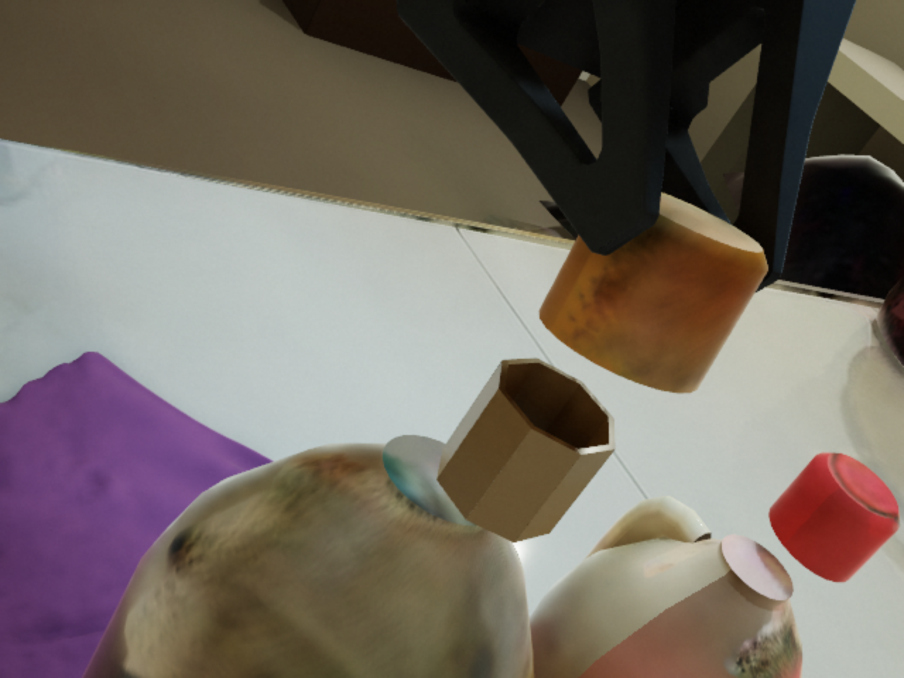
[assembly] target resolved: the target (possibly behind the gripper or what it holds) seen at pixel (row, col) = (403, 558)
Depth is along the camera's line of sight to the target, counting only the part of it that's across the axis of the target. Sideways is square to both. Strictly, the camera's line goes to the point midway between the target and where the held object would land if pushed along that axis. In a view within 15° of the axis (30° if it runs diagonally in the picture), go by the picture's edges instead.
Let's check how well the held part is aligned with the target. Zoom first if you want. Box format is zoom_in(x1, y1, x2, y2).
zoom_in(460, 160, 810, 510)
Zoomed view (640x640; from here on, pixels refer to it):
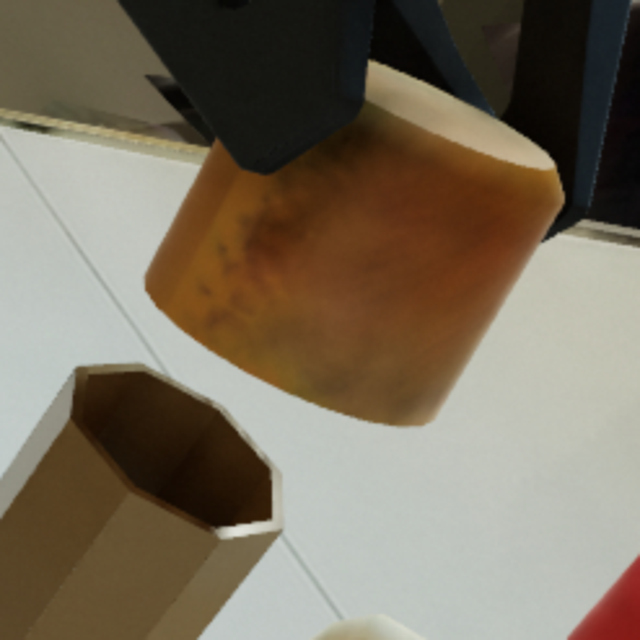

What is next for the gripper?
Swing the held part's upper end 9 degrees right and 8 degrees closer to the camera, pivoting on its lower end. Move the held part 3 mm left and 2 mm closer to the camera. Then push it straight on.

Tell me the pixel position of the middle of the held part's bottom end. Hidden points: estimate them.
(290, 342)

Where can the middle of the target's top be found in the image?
(179, 446)

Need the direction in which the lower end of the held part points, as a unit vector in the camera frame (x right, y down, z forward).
[-0.38, 0.86, 0.33]

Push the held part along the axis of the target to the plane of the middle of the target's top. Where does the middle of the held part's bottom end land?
(206, 455)
